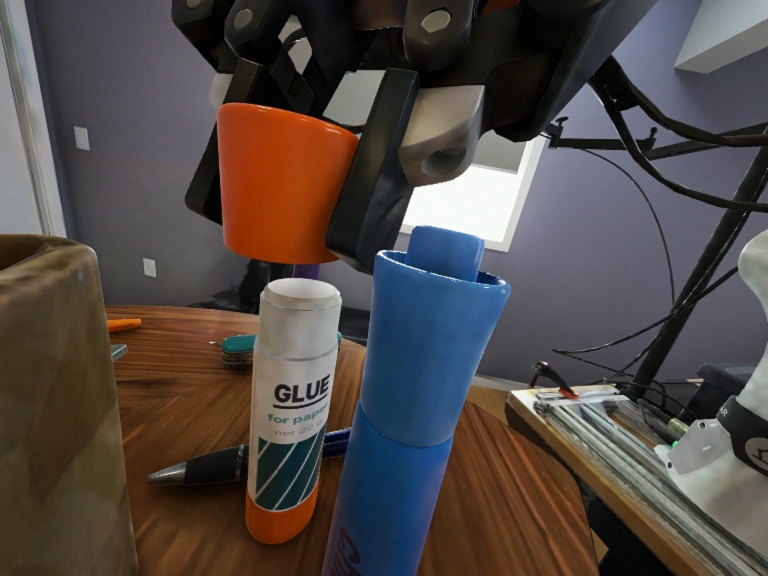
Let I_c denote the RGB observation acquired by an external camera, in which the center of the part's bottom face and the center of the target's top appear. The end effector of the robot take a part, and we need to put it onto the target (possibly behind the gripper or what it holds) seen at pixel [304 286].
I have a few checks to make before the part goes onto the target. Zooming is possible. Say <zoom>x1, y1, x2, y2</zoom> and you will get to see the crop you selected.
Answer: <zoom>100, 70, 510, 480</zoom>
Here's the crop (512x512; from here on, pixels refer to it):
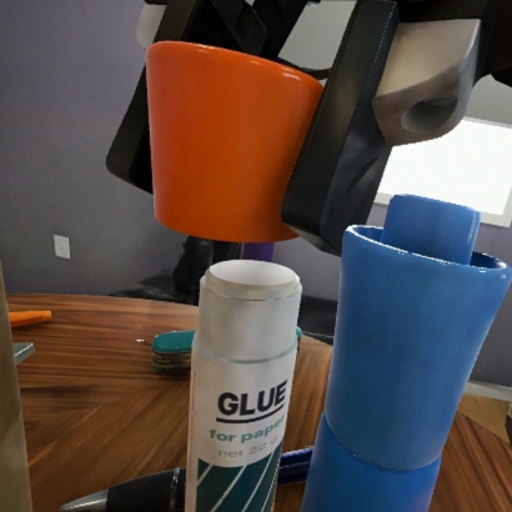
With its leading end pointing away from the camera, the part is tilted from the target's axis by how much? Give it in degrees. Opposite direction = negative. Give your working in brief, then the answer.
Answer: If it were straight, the part would be seen about 81° from end-on
It's seen about 75° from end-on
Its tail end leans 81 - 75 = 6° towards the camera, so its leading end points away from the camera
Answer: +6
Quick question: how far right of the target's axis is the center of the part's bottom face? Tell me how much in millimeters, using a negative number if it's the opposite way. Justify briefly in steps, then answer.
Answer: Leading end at [238, 219], target at [255, 270]
Gap along the axis ≈ 14.5 mm
Pushed straight on, it lands at [233, 289]
Its miss has a component of 20.3 px left
Scale that way ≈ 4.61 px/mm
Offset = 20.3 / 4.61 = 4.4 mm
Answer: -4.4
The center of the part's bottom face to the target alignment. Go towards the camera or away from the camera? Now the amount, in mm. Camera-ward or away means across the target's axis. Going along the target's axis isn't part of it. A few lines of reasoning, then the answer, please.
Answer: Leading end at [238, 219], target at [255, 270]
Gap along the axis ≈ 14.5 mm
Pushed straight on, it lands at [233, 289]
Its miss has a component of 20.2 px towards the camera
Scale that way ≈ 1.43 px/mm
Offset = 20.2 / 1.43 = 14.1 mm
Answer: 14.1 mm away
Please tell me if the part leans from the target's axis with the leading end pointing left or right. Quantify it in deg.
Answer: 2 degrees right
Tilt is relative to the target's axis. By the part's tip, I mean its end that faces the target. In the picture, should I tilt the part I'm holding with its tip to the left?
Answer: Yes
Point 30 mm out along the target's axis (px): [267, 145]
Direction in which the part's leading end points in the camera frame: [-0.16, 0.91, 0.37]
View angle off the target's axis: 72 degrees
